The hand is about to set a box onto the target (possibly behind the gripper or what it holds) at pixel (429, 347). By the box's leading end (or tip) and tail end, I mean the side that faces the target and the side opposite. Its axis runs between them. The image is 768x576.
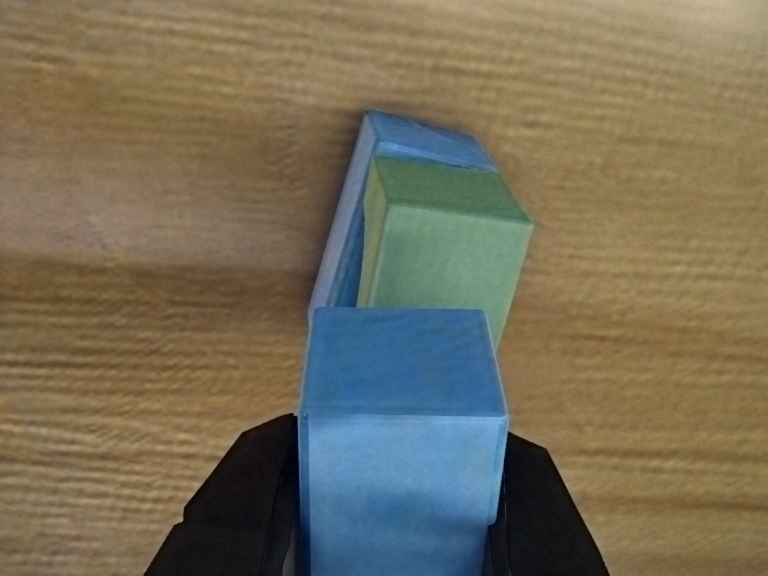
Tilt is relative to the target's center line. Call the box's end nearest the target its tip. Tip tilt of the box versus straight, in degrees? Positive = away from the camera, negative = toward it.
-2.0°
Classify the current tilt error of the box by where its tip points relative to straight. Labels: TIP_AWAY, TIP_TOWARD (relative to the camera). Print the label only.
TIP_TOWARD
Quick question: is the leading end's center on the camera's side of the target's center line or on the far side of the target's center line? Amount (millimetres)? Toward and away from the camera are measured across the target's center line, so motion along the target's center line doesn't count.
Far side, 2.0 mm
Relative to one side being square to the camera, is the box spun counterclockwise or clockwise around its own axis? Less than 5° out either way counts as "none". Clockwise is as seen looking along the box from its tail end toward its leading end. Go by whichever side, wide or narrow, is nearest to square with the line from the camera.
none
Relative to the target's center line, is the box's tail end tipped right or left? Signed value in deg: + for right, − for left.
-7.0
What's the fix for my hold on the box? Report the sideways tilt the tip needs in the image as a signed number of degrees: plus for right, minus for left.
-7.0°
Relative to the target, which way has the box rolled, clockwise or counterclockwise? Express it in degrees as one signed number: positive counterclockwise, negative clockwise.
9.6
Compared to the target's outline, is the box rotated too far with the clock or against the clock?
against
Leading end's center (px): (392, 444)
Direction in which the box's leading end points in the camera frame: [0.04, -0.49, 0.87]
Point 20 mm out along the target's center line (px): (442, 400)
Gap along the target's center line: 27.6 mm
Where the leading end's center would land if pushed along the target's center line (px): (381, 365)
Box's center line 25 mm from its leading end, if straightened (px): (407, 541)
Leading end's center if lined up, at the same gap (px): (448, 424)
